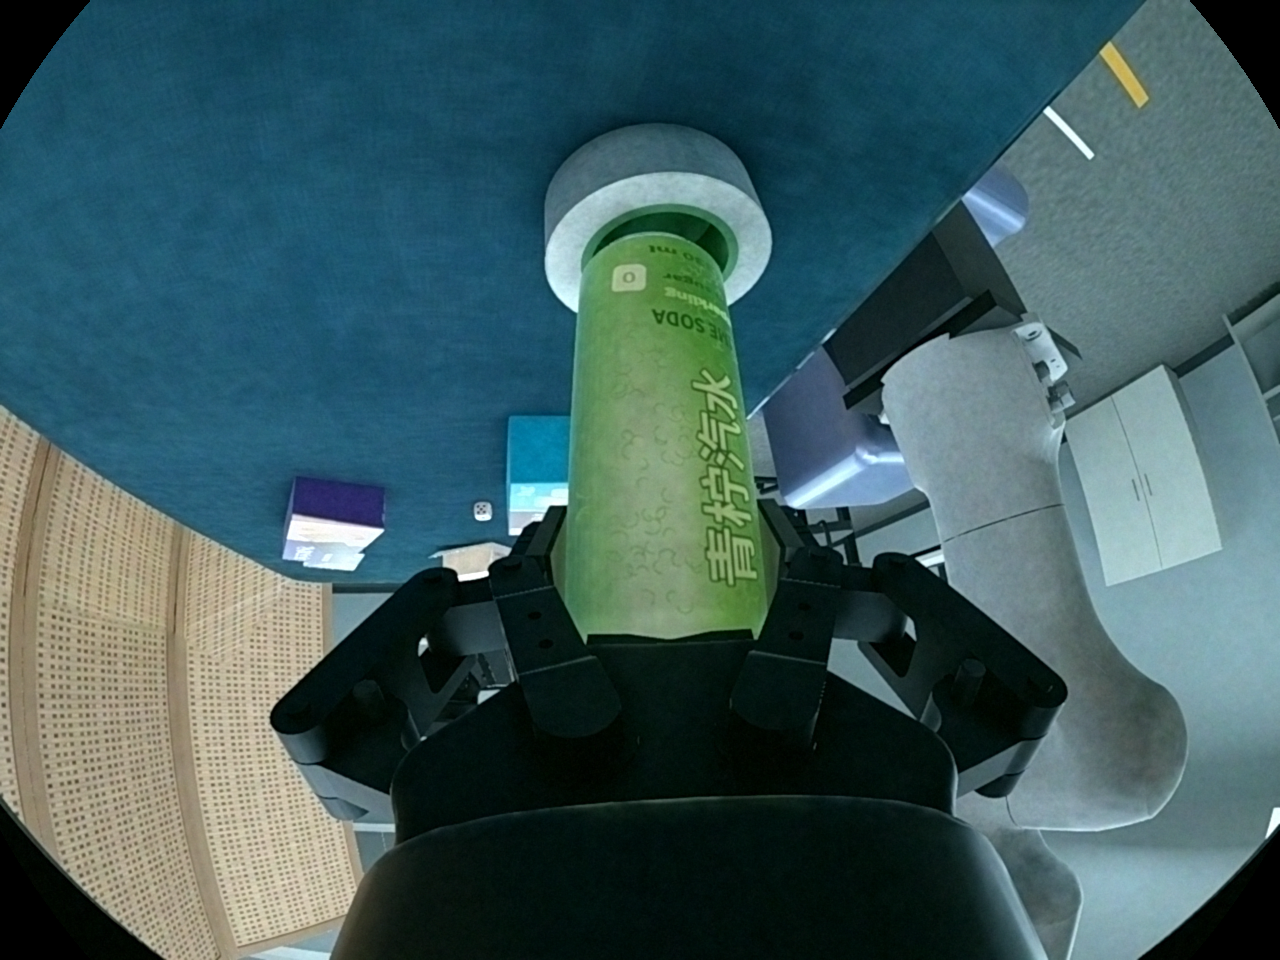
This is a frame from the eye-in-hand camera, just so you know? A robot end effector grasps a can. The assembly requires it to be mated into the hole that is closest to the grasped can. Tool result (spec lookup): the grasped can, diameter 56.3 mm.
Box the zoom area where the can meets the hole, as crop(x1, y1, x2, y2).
crop(180, 110, 920, 850)
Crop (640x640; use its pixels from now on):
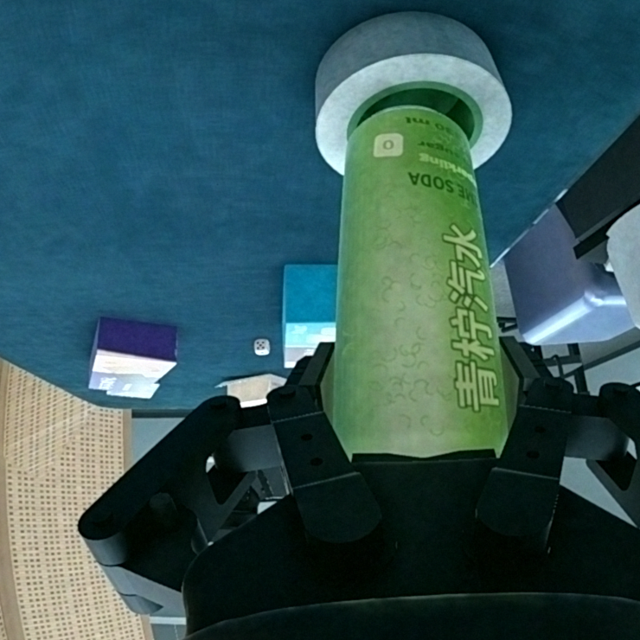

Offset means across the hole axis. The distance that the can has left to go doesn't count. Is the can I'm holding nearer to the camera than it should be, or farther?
It's nearer than it should be.

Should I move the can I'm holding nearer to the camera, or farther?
I should move it farther.

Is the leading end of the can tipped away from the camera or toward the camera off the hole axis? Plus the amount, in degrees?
Away, 6°

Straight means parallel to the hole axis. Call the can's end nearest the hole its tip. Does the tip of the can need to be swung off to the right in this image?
No.

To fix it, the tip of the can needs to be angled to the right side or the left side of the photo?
It needs to be angled to the left side.

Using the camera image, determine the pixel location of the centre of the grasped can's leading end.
[407, 145]

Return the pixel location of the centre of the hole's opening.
[415, 132]

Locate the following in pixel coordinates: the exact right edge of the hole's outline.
[474, 123]

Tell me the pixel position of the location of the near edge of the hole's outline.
[407, 89]

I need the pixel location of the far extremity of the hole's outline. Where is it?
[421, 168]

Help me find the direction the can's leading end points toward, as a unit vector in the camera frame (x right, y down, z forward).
[-0.02, -0.91, 0.41]

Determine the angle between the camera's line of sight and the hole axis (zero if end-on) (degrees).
47°

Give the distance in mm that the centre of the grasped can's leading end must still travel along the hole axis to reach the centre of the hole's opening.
10.0 mm

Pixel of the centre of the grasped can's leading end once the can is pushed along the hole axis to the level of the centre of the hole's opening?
[404, 130]
